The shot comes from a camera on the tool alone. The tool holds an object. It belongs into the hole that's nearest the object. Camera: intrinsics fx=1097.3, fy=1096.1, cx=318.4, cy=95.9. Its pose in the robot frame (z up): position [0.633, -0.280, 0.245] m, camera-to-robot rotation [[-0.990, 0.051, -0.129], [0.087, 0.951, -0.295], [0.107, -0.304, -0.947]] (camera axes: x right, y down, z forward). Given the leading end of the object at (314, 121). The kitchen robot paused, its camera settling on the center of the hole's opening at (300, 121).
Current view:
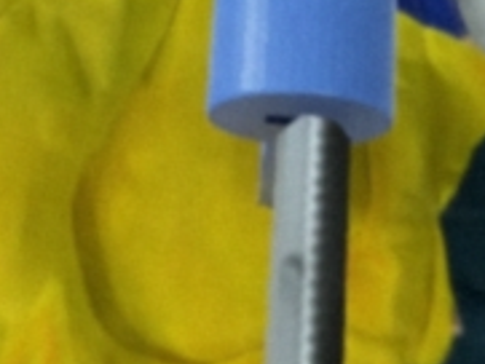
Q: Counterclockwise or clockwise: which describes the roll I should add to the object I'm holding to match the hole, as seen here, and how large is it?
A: Counterclockwise, 15°.
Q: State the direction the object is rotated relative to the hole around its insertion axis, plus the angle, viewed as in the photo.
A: clockwise, 15°
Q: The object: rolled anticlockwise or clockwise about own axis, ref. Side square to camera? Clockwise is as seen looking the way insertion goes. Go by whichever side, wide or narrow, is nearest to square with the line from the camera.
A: Clockwise
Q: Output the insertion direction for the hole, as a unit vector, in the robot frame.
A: [-0.13, -0.99, 0.00]
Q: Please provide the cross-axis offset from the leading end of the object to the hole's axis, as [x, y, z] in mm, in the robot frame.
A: [1.6, -0.2, -8.0]
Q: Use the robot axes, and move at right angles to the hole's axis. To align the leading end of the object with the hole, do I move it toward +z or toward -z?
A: -z
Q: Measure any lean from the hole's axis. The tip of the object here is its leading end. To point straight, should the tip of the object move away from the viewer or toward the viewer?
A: toward
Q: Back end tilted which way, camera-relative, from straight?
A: Toward the camera.
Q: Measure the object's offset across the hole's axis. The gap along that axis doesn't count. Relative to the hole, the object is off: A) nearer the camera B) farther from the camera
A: A
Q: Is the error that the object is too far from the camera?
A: No
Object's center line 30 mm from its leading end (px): (306, 318)
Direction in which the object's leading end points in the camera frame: [0.04, -0.92, 0.40]
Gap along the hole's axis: 2.2 mm
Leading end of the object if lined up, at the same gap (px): (299, 135)
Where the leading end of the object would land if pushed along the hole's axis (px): (315, 107)
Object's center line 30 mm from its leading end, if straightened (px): (306, 321)
